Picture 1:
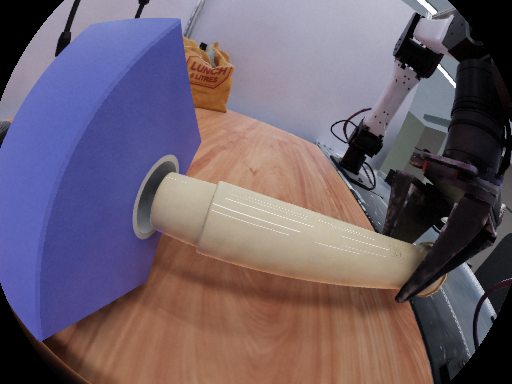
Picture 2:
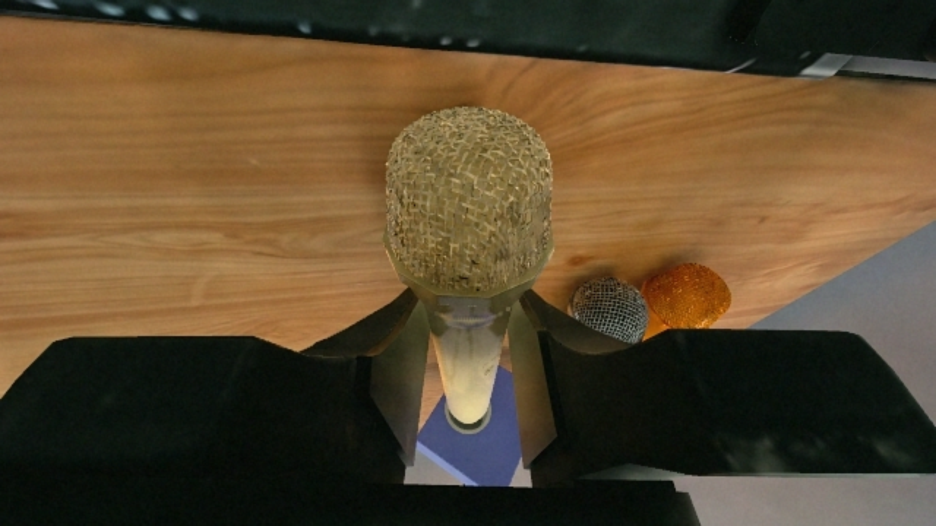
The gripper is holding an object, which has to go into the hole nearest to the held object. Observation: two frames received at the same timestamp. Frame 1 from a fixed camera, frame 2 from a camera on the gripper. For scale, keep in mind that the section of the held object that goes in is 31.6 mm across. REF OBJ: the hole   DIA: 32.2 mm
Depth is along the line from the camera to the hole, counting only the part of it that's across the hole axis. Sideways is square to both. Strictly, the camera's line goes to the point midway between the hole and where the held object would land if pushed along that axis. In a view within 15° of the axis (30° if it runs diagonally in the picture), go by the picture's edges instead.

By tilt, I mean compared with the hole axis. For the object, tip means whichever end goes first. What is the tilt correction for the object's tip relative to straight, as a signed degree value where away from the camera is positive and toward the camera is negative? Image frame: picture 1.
+5°

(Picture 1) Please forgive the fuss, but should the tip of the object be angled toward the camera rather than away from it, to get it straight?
No

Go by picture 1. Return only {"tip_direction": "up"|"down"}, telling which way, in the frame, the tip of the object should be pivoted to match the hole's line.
{"tip_direction": "up"}

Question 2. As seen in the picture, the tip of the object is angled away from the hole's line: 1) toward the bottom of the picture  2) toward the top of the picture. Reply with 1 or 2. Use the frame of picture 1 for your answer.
1

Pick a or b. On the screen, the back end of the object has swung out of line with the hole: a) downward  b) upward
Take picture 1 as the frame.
b
